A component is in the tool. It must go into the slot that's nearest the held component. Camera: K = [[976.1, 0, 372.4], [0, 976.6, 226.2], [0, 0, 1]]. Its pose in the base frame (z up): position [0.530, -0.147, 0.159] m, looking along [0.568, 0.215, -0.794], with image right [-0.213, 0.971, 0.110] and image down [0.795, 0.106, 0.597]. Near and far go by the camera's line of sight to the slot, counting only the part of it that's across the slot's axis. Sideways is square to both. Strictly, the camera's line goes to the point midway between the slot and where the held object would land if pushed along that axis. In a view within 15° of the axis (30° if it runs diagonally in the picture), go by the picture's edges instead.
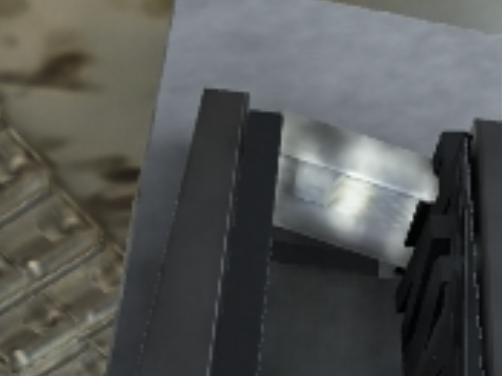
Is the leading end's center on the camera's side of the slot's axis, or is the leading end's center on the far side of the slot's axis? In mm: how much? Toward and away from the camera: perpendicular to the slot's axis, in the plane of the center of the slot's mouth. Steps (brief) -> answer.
Leading end at (339, 230), slot at (315, 240)
Gap along the axis ≈ 6.5 mm
Pushed straight in, it lands at (326, 258)
Its miss has a component of 11.9 px towards the camera
Scale that way ≈ 8.49 px/mm
Offset = 11.9 / 8.49 = 1.4 mm
Answer: camera's side, 1.4 mm

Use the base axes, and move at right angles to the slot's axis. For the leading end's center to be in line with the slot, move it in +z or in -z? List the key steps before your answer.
Move right ≈ -1.8 mm, along [0.16, 0.94, 0.31]
Move away from the camera ≈ 1.4 mm, along [-0.41, 0.35, -0.84]
z: -1.8 × 0.31 + 1.4 × -0.84 = -1.7 mm
Answer: -z

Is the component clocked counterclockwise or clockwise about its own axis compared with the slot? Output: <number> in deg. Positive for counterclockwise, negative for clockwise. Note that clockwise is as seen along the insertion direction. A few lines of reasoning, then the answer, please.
Across its leading end, its midline runs from (263, 205) to (416, 255)
Matched to the slot, that would run from (258, 222) to (418, 238)
So it's rolled about 15° clockwise
Answer: -15

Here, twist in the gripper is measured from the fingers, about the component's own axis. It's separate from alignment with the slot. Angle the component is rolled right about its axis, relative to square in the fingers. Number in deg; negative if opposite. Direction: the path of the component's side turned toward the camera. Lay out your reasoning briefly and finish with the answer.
Across its leading end, its midline runs from (263, 205) to (416, 255)
Square in the fingers, that would run from (258, 222) to (418, 238)
So it's rolled about 15° left
Answer: -15

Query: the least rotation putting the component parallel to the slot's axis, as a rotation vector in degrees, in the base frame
[-2, 6, -5]

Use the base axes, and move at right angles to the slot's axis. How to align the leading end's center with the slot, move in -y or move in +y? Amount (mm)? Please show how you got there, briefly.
Move right ≈ -1.8 mm, along [0.16, 0.94, 0.31]
Move away from the camera ≈ 1.4 mm, along [-0.41, 0.35, -0.84]
y: -1.8 × 0.94 + 1.4 × 0.35 = -1.2 mm
Answer: -y, 1.2 mm

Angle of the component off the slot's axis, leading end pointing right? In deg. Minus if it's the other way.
7

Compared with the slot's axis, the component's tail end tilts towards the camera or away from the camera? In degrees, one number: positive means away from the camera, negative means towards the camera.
4

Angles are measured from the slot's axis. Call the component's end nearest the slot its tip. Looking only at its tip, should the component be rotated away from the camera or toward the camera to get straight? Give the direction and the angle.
Away from the camera, 4°

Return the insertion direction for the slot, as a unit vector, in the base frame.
[0.90, 0.00, -0.44]

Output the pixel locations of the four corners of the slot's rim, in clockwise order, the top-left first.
(234, 200), (397, 226), (395, 279), (227, 255)

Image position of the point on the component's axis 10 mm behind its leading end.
(352, 169)

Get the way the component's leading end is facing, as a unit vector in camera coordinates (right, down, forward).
[-0.14, 0.54, 0.83]

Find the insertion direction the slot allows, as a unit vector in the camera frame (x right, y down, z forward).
[-0.24, 0.45, 0.86]
